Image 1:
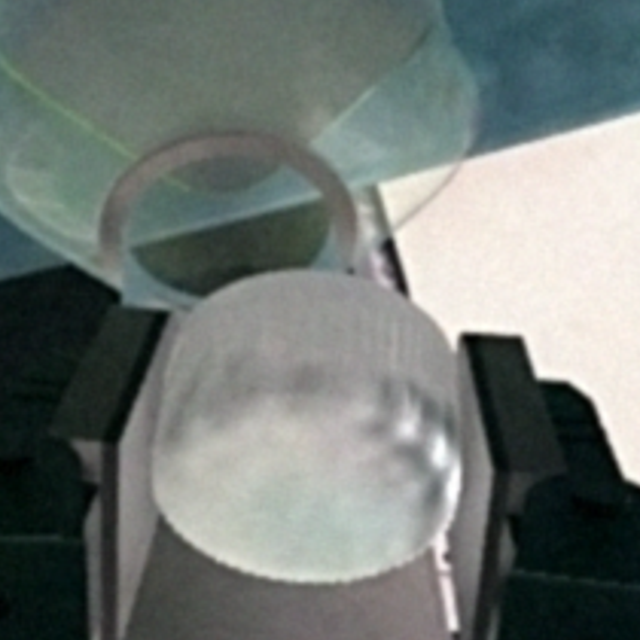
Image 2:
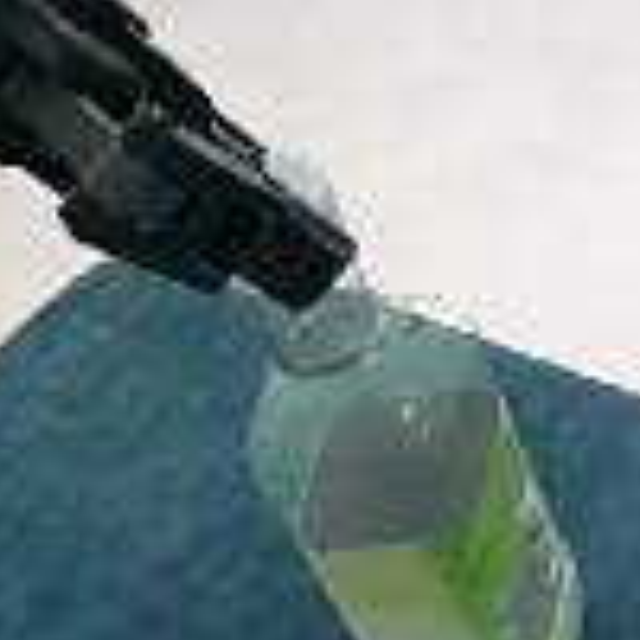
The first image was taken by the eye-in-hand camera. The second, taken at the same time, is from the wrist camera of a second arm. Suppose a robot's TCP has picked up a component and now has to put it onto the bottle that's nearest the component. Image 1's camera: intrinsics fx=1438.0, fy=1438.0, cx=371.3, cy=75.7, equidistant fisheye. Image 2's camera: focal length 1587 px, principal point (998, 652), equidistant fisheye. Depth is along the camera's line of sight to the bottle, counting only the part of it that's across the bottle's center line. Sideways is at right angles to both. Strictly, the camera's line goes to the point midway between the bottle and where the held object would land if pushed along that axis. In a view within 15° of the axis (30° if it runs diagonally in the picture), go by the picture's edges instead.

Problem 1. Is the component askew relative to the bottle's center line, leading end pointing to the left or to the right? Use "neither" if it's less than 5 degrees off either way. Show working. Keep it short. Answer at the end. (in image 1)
Leading end at (313, 375)
10 mm back along its center line: (307, 443)
If it were straight, that would be at (322, 443)
The difference has a component of 14.7 px to the left
At about 9.51 px/mm, that's 14.7 / 9.51 = 1.5 mm
Its back end leans asin(1.5 / 10) = 9° that way, so its leading end points to the right
So: Right
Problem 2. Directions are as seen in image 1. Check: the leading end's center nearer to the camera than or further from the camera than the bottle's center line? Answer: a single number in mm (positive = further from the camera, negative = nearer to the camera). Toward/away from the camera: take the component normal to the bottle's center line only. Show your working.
Image 1: leading end at (313, 375), bottle at (228, 240)
Image 2: leading end at (283, 246), bottle at (330, 329)
Let g be the gap along the axis, d the offset away from image 1's camera, and s the offset to the right in image 1
s ≈ 8.1 mm
In image 1 it looks 15.6 mm out along the axis: 0.65 g + 0.76 d - 0.03 s = 15.6
In image 2 it looks -1.6 mm across the axis (right is positive): 0.96 d - 0.28 s = -1.6
Solving: g = 23.6 mm, d = 0.7 mm
So: 0.7
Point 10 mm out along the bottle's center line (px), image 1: (233, 296)
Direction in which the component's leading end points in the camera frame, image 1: [0.03, -0.56, 0.83]
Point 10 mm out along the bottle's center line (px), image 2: (316, 299)
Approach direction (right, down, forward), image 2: [0.07, 0.58, 0.81]
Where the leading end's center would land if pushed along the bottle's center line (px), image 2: (316, 316)
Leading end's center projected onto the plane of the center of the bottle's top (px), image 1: (294, 238)
